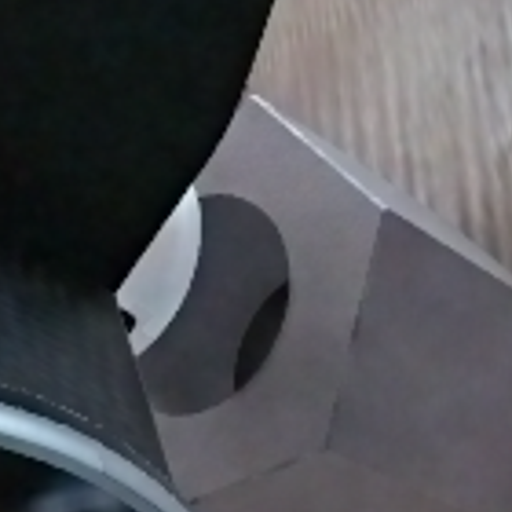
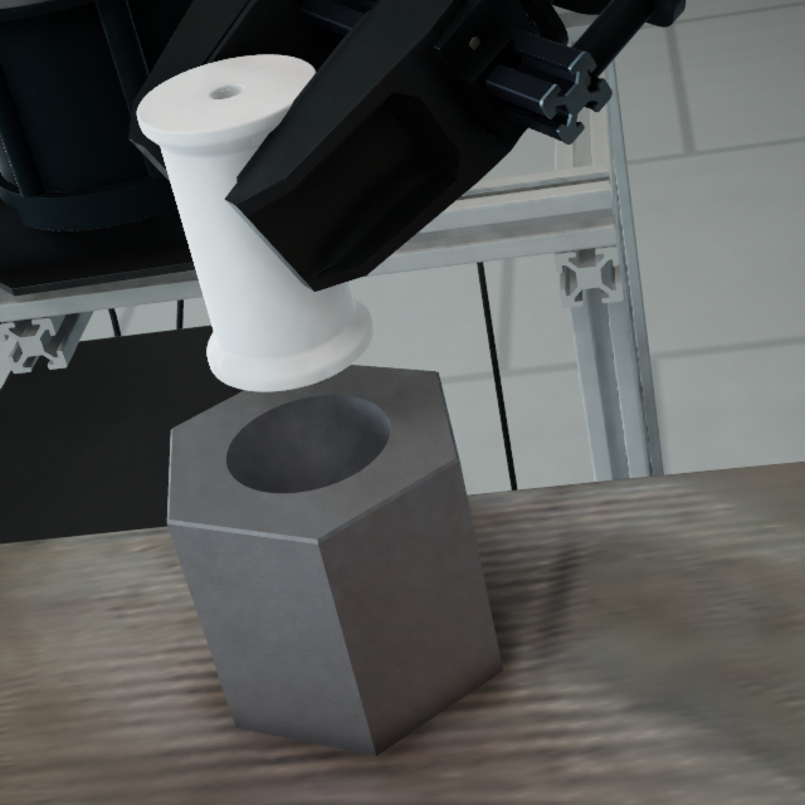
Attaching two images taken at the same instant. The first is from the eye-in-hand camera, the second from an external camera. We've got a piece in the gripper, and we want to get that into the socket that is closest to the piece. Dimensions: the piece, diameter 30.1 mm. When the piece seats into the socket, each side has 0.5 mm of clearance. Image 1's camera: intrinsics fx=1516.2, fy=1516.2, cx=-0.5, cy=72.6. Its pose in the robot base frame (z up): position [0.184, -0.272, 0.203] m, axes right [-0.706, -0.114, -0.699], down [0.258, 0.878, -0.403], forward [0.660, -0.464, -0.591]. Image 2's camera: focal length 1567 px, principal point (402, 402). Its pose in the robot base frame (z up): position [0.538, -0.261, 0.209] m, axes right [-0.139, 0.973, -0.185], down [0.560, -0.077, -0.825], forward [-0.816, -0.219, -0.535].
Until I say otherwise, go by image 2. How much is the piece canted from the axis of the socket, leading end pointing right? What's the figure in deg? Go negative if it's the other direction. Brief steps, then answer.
Leading end at (291, 344)
30 mm back along its center line: (253, 195)
If it were straight, that would be at (252, 194)
The difference has a component of 0.8 px right
At about 5.94 px/mm, that's 0.8 / 5.94 = 0.1 mm
Its rear end leans asin(0.1 / 30) = 0° that way
Answer: 0
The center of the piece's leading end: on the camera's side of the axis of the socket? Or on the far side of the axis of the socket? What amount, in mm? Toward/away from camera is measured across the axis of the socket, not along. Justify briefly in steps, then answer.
Image 2: leading end at (291, 344), socket at (308, 442)
Image 1: leading end at (108, 257), socket at (194, 302)
Let g be the gap along the axis, d the offset away from image 2's camera, and s the offset to the right in image 2
s ≈ 1.7 mm
In image 2 it looks 17.6 mm out along the axis: 0.84 g + 0.54 d = 17.6
In image 1 it looks 12.0 mm out along the axis: 0.69 g - 0.48 d - 0.55 s = 12.0
Solving: g = 19.9 mm, d = 1.6 mm
Answer: 1.6 mm to the far side
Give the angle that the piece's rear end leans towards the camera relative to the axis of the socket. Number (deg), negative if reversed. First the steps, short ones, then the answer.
If it were straight, the piece would be seen about 61° from end-on
It's seen about 60° from end-on
Its rear end leans 61 - 60 = 1° towards the camera, so its leading end points away from the camera
Answer: 1
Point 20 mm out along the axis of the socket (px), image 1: (96, 252)
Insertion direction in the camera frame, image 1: [0.70, 0.40, 0.59]
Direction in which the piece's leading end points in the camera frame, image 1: [0.71, 0.39, 0.59]
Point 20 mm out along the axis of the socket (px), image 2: (283, 351)
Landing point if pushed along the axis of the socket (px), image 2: (315, 435)
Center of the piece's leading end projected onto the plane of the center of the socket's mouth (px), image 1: (206, 307)
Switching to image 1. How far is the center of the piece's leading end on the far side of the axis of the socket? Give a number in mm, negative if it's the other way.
-2.3
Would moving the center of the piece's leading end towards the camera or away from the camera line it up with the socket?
Away
